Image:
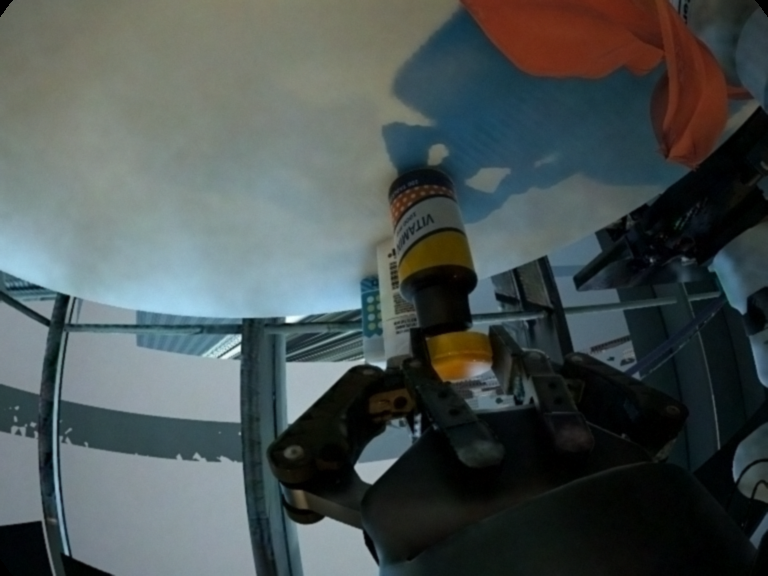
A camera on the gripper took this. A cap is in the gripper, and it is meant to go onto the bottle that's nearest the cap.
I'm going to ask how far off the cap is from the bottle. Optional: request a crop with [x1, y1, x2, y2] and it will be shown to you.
[410, 290, 530, 410]
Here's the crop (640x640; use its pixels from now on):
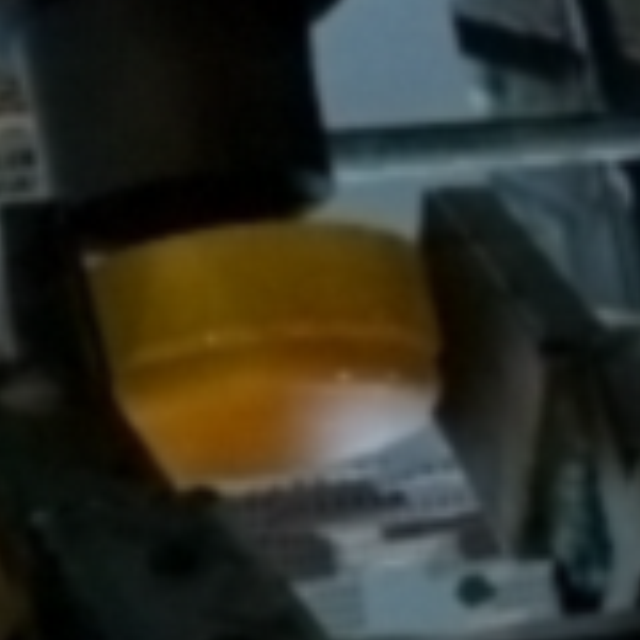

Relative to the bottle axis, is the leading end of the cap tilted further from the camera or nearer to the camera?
Further

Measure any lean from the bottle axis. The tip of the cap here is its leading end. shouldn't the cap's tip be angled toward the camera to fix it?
yes

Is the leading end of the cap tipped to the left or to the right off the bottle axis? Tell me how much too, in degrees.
Right, 0.9°

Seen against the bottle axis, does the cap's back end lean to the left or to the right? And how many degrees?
Left, 0.9°

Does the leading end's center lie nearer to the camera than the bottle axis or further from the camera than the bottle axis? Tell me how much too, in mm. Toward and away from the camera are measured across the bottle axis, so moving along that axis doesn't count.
Unclear from this view: probably between 12.0 mm nearer and 2.0 mm nearer. I'd look again from closer, or from another side.

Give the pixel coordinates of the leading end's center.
(234, 295)

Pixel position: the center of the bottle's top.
(191, 215)

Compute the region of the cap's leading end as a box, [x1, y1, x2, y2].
[41, 220, 426, 357]

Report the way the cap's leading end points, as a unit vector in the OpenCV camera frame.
[-0.04, -0.86, 0.50]

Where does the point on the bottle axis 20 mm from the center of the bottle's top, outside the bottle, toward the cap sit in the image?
(217, 398)

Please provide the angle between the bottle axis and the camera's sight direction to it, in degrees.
75.4°

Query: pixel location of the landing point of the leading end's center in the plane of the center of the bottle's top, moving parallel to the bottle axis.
(220, 198)

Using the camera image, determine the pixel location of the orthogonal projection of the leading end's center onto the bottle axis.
(205, 311)
